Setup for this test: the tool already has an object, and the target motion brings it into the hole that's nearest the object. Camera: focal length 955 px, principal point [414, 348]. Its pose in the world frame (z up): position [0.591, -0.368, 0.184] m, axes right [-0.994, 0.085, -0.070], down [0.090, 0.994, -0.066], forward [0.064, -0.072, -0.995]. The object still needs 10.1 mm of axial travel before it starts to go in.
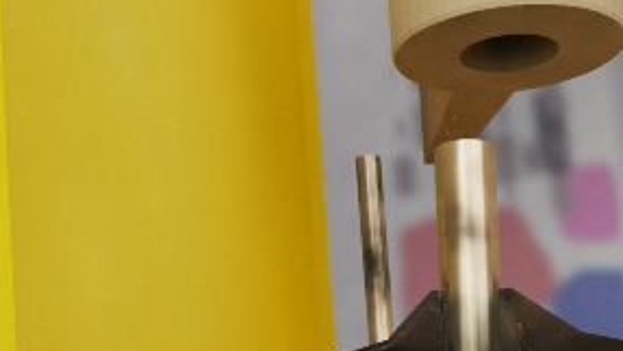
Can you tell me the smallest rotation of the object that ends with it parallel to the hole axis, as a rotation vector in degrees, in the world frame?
[0, 0, 1]

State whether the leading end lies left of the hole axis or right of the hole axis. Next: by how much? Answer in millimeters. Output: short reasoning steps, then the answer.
Leading end at [463, 148], hole at [508, 53]
Gap along the axis ≈ 10.1 mm
Pushed straight in, it lands at [458, 77]
Its miss has a component of 51.5 px left
Scale that way ≈ 7.42 px/mm
Offset = 51.5 / 7.42 = 6.9 mm
Answer: 6.9 mm left

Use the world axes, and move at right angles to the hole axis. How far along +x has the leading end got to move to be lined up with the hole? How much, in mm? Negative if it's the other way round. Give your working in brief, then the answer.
Move right ≈ 6.9 mm, along [-1.00, 0.02, 0.03]
Move farther from the camera ≈ -6.9 mm, along [-0.03, 0.00, -1.00]
x: 6.9 × -1.0 + -6.9 × -0.03 = -6.7 mm
Answer: -6.7

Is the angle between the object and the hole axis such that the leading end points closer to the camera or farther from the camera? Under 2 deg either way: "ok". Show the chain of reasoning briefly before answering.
If it were straight, the object would be seen about 74° from end-on
It's seen about 74° from end-on
Its rear end leans 74 - 74 = 0°
Answer: ok

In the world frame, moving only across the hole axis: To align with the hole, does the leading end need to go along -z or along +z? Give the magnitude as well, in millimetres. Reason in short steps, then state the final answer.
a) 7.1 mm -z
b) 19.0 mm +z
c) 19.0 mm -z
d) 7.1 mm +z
Move right ≈ 6.9 mm, along [-1.00, 0.02, 0.03]
Move farther from the camera ≈ -6.9 mm, along [-0.03, 0.00, -1.00]
z: 6.9 × 0.03 + -6.9 × -1.0 = 7.1 mm
Answer: d

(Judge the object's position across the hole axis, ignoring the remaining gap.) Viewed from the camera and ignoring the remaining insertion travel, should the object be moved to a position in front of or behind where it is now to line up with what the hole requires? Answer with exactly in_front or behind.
in_front

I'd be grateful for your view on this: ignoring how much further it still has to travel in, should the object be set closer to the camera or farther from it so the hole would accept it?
closer
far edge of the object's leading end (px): [465, 156]
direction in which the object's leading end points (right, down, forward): [-0.04, -1.00, 0.08]
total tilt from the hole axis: 1 deg
